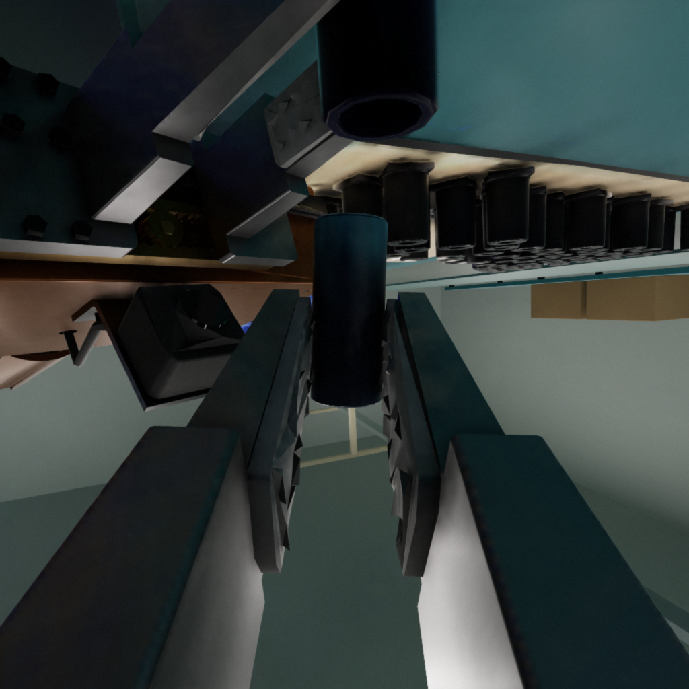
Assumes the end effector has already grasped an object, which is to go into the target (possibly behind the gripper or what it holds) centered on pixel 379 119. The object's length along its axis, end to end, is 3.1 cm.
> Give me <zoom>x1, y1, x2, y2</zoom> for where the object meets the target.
<zoom>180, 40, 610, 470</zoom>
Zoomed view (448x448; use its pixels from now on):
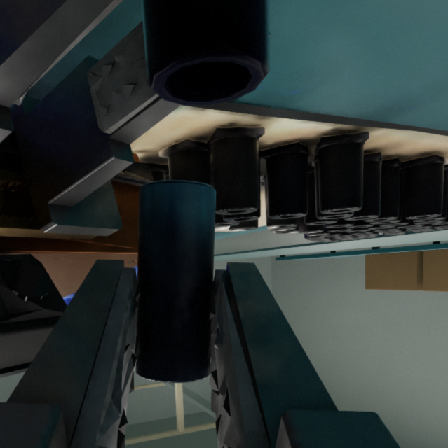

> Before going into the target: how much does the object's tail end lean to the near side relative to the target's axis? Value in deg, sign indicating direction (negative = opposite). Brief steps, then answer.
If it were straight, the object would be seen about 79° from end-on
It's seen about 78° from end-on
Its tail end leans 79 - 78 = 1° to the near side, so its leading end points to the far side
Final answer: 1

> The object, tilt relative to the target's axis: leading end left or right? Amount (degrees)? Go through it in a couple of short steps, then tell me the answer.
Leading end at (177, 188)
30 mm back along its center line: (172, 368)
If it were straight, that would be at (186, 368)
The difference has a component of 12.9 px left
At about 5.87 px/mm, that's 12.9 / 5.87 = 2.2 mm
Its tail end leans asin(2.2 / 30) = 4° that way, so its leading end points right
Final answer: 4 deg right
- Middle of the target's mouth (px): (207, 83)
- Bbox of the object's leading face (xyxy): [139, 179, 216, 195]
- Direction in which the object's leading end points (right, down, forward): [0.03, -1.00, -0.09]
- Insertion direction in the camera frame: [-0.05, -0.99, -0.11]
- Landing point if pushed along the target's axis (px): (172, 85)
